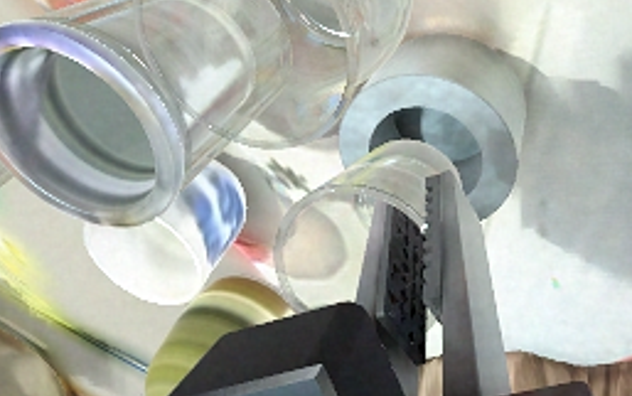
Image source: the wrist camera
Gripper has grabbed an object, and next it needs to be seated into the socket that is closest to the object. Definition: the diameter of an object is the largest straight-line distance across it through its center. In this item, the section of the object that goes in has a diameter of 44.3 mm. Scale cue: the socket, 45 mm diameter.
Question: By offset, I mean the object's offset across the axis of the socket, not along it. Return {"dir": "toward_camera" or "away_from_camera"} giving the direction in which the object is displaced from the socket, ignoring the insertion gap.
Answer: {"dir": "away_from_camera"}

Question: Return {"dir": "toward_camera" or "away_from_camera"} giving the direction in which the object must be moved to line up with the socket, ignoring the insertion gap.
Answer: {"dir": "toward_camera"}

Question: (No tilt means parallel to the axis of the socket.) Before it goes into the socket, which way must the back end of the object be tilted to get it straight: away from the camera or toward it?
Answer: The back end must be tilted 12° away from the camera.

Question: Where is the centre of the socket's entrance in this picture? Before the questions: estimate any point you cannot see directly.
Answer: (424, 158)

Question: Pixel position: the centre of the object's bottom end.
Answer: (411, 188)

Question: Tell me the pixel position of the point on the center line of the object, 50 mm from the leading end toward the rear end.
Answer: (365, 260)

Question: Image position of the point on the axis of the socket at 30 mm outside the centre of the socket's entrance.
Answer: (404, 206)

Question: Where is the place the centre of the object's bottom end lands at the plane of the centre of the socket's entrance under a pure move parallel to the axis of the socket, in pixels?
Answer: (422, 163)

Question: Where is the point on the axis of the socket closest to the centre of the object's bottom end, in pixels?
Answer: (413, 184)
